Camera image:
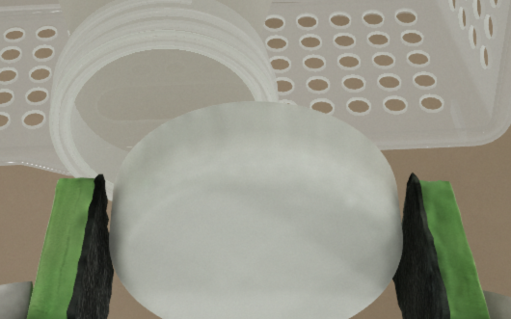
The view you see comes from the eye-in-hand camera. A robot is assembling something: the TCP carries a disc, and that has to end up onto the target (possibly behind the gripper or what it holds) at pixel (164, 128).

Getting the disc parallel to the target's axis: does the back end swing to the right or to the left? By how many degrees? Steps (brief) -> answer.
Leading end at (254, 200)
10 mm back along its center line: (255, 242)
If it were straight, that would be at (258, 238)
The difference has a component of 3.2 px to the left
At about 5.56 px/mm, that's 3.2 / 5.56 = 0.6 mm
Its back end leans asin(0.6 / 10) = 3° that way, so its leading end points to the right
Answer: 3° right
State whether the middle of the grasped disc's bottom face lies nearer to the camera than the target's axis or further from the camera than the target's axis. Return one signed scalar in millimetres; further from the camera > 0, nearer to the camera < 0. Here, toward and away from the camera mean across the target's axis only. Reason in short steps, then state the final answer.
Leading end at (254, 200), target at (164, 128)
Gap along the axis ≈ 16.1 mm
Pushed straight on, it lands at (249, 144)
Its miss has a component of 19.8 px further from the camera
Scale that way ≈ 3.89 px/mm
Offset = 19.8 / 3.89 = 5.1 mm
Answer: 5.1
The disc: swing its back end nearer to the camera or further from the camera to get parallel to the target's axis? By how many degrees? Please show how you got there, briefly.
Leading end at (254, 200)
10 mm back along its center line: (255, 242)
If it were straight, that would be at (258, 238)
The difference has a component of 4.1 px further from the camera
At about 3.96 px/mm, that's 4.1 / 3.96 = 1.0 mm
Its back end leans asin(1.0 / 10) = 6° that way, so its leading end points nearer to the camera
Answer: 6° nearer
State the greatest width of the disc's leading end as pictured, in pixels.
283
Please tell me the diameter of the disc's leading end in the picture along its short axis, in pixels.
186
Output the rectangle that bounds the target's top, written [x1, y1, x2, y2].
[48, 33, 281, 212]
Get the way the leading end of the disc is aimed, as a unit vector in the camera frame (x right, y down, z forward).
[0.01, -0.66, 0.75]
